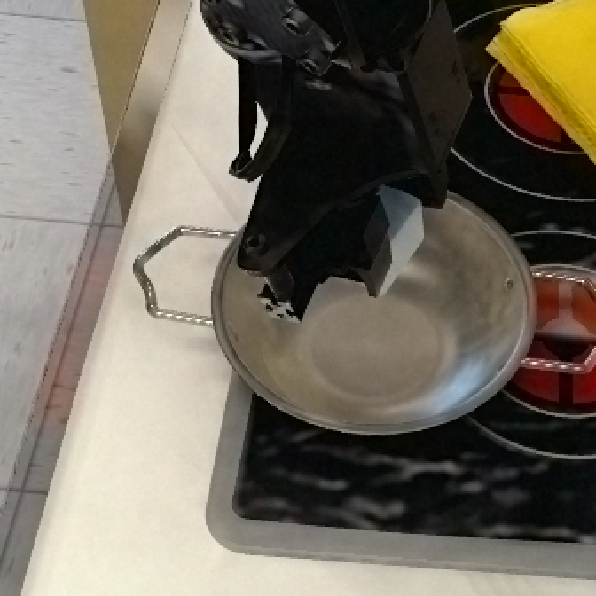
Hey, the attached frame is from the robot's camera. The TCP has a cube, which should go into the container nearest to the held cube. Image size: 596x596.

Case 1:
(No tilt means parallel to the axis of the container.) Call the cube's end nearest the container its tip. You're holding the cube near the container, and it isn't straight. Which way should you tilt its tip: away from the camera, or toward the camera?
toward
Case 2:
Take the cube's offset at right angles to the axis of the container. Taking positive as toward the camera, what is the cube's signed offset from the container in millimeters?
-13 mm
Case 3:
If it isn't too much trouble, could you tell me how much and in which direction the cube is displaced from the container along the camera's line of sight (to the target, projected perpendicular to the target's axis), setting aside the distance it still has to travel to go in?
13 mm away from the camera
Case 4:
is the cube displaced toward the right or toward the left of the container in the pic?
toward the left
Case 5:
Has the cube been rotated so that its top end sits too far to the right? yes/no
no
